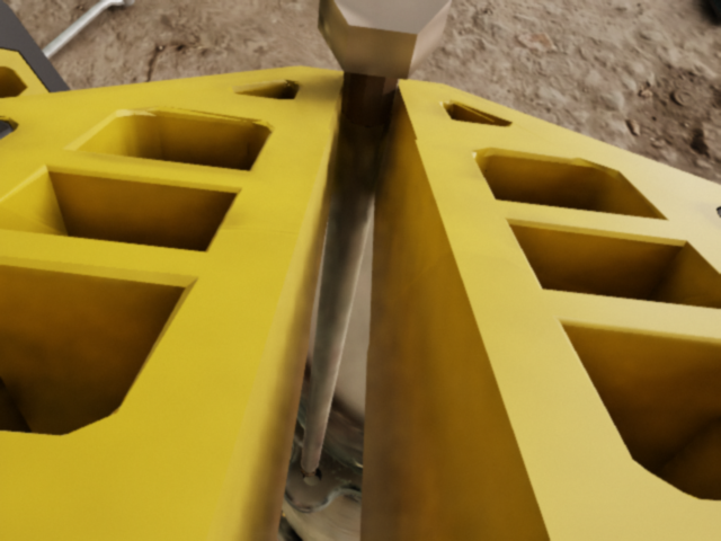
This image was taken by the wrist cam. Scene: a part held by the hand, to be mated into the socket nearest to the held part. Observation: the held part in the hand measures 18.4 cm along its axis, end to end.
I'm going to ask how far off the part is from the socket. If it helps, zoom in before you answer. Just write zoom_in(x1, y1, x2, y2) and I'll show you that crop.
zoom_in(240, 380, 360, 500)
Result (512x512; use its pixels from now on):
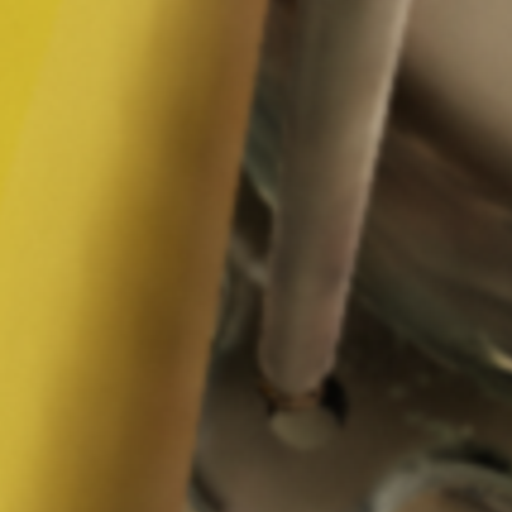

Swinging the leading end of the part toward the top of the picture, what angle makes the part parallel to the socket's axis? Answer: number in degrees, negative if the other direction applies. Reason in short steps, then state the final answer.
Leading end at (291, 378)
50 mm back along its center line: (321, 201)
If it were straight, that would be at (314, 165)
The difference has a component of 35.6 px toward the bottom of the picture
At about 16.32 px/mm, that's 35.6 / 16.32 = 2.2 mm
Its top leans asin(2.2 / 50) = 3° that way, so its leading end points toward the top of the picture
So: -3

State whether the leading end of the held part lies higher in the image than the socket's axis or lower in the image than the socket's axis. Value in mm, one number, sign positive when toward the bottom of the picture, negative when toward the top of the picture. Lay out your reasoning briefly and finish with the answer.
Leading end at (291, 378), socket at (307, 408)
Gap along the axis ≈ 0.4 mm
Pushed straight in, it lands at (291, 379)
Its miss has a component of 27.7 px toward the top of the picture
Scale that way ≈ 13.56 px/mm
Offset = 27.7 / 13.56 = 2.0 mm
So: -2.0

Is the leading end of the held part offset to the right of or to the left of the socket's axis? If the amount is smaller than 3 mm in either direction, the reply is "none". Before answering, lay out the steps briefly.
Leading end at (291, 378), socket at (307, 408)
Gap along the axis ≈ 0.4 mm
Pushed straight in, it lands at (291, 379)
Its miss has a component of 17.0 px to the left
Scale that way ≈ 13.42 px/mm
Offset = 17.0 / 13.42 = 1.3 mm
So: none

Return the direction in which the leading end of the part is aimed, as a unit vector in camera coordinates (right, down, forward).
[-0.10, 0.47, 0.88]

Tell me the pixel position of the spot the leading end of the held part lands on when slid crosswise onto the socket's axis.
(307, 406)
